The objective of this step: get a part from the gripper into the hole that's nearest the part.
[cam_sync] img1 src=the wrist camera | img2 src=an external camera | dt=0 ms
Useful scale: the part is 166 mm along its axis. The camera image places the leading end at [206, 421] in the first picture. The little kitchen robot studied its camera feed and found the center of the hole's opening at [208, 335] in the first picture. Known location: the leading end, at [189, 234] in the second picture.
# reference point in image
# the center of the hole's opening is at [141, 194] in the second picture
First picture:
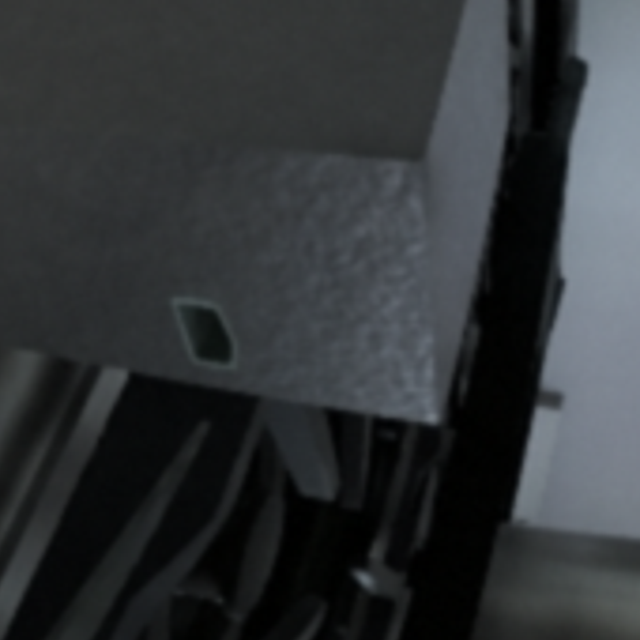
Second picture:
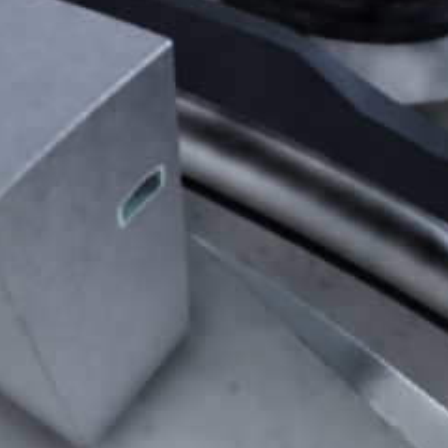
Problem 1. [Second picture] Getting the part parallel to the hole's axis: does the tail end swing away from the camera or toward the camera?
toward
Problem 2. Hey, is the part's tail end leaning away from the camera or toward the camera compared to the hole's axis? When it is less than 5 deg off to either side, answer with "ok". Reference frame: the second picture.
ok
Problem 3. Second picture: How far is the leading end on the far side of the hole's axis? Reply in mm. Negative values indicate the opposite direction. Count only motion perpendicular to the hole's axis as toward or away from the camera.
-7.4
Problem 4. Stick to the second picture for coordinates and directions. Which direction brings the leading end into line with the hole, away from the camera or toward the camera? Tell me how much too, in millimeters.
away, 7.4 mm
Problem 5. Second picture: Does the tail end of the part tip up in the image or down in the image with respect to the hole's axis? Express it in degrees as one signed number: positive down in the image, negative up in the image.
6.0
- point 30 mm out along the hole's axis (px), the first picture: [83, 613]
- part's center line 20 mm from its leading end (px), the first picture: [87, 618]
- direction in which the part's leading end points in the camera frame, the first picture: [0.47, -0.62, 0.63]
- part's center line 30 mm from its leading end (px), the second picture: [377, 379]
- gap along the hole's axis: 12.4 mm
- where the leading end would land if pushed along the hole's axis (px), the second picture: [113, 193]
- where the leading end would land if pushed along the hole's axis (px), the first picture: [252, 308]
